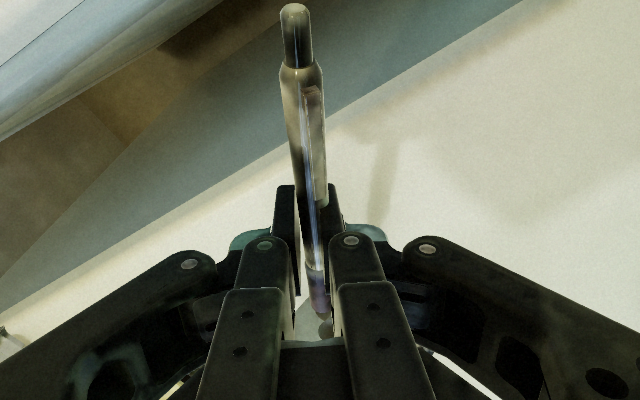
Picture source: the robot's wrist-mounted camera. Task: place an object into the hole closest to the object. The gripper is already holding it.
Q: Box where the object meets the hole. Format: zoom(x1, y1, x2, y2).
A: zoom(270, 270, 380, 380)
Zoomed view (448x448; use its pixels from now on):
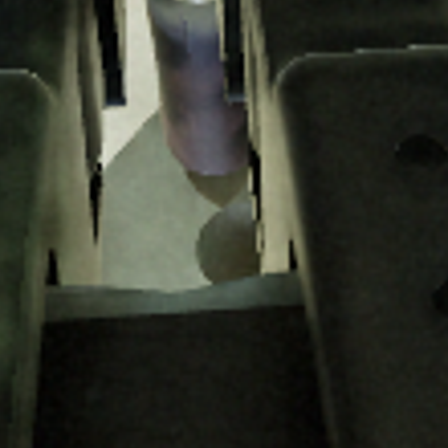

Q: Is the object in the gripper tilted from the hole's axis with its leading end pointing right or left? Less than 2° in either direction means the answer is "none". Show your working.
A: Leading end at [221, 196]
30 mm back along its center line: [209, 61]
If it were straight, that would be at [186, 65]
The difference has a component of 23.6 px right
At about 9.88 px/mm, that's 23.6 / 9.88 = 2.4 mm
Its back end leans asin(2.4 / 30) = 5° that way, so its leading end points left
So: Left

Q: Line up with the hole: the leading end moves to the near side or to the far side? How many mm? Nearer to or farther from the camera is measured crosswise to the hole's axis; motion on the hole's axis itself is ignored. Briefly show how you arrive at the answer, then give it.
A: Leading end at [221, 196], hole at [243, 247]
Gap along the axis ≈ 17.9 mm
Pushed straight in, it lands at [238, 261]
Its miss has a component of 11.7 px to the near side
Scale that way ≈ 7.78 px/mm
Offset = 11.7 / 7.78 = 1.5 mm
So: Far side, 1.5 mm

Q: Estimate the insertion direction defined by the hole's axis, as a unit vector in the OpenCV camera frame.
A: [0.13, 0.66, 0.74]

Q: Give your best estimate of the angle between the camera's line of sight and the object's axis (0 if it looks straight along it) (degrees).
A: 26°
